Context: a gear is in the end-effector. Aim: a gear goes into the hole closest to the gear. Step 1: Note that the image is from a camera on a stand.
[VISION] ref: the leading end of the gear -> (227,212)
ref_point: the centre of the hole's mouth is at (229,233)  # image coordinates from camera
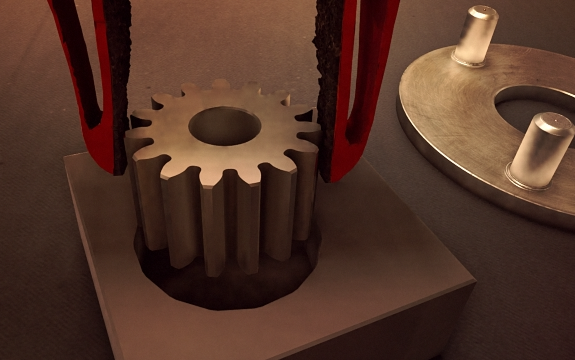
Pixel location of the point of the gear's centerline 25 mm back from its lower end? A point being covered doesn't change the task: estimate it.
(225,125)

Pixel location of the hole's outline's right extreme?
(321,235)

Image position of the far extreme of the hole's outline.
(231,173)

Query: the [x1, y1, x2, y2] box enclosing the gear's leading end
[139, 160, 312, 277]

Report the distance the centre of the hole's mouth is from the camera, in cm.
13.5 cm

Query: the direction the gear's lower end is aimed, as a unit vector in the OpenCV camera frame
[-0.05, 0.78, 0.62]

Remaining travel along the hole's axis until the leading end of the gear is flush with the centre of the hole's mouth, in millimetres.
5.2 mm

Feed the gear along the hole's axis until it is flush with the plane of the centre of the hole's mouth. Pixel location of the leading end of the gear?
(226,227)

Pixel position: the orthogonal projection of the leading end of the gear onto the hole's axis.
(230,218)

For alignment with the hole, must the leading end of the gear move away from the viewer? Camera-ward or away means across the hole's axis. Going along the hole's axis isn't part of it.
no

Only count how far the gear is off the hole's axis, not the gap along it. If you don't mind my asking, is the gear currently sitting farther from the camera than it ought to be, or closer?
farther

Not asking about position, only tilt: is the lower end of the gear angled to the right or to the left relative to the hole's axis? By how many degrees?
right, 2.1 degrees

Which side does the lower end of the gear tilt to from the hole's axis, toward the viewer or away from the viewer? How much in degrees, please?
toward, 2.1 degrees

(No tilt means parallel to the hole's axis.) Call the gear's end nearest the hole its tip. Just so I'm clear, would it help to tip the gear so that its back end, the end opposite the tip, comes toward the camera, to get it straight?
Yes
